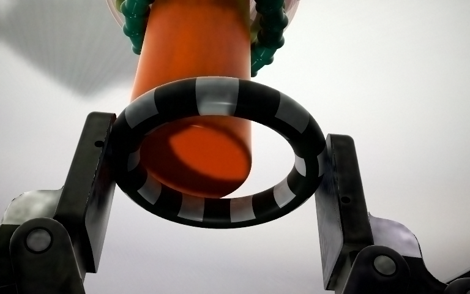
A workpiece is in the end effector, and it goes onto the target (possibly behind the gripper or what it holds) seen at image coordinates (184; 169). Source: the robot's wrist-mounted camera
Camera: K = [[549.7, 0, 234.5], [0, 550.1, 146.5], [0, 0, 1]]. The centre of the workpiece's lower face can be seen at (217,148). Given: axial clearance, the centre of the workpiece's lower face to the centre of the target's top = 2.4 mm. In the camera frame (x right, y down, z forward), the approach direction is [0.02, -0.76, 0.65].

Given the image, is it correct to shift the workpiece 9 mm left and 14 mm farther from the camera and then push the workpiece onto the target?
Yes. It's already straight, so go ahead.

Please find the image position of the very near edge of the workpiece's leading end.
(226,72)

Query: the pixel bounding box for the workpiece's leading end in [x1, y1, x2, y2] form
[114, 72, 321, 206]

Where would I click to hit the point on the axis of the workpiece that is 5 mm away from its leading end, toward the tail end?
(217,162)

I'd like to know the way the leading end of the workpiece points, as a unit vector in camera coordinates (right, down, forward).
[0.01, -0.77, 0.64]

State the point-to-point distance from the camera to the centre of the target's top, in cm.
16.6 cm

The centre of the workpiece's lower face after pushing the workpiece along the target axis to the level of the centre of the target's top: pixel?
(218,142)

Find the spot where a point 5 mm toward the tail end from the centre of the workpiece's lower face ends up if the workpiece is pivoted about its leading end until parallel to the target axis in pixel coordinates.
(217,162)
